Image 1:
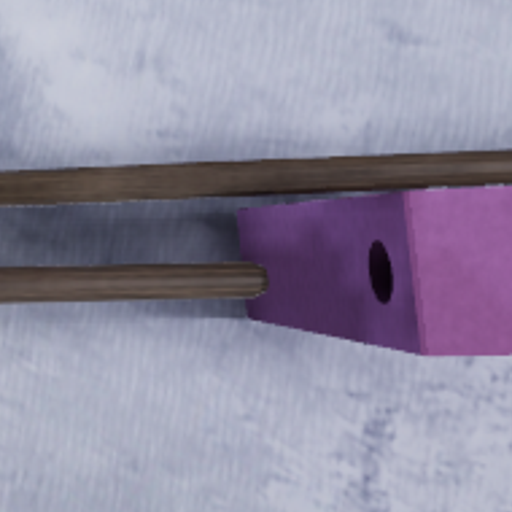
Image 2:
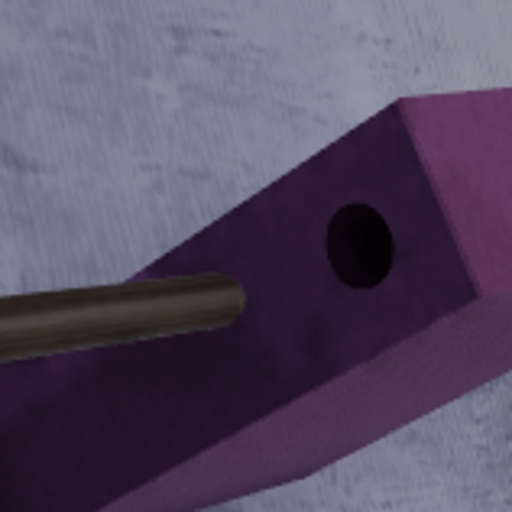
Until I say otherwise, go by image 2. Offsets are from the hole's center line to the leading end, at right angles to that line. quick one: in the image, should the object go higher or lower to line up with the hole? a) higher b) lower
a

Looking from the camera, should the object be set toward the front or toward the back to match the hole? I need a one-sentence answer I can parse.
It should be set toward the front.

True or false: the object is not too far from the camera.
False

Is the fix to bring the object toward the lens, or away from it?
Toward the lens, 6 mm.

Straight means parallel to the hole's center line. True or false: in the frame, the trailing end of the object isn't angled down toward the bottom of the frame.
True

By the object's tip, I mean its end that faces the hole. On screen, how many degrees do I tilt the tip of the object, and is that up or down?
2.0°, up

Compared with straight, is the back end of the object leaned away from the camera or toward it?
Toward the camera

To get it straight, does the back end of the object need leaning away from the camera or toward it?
Away from the camera
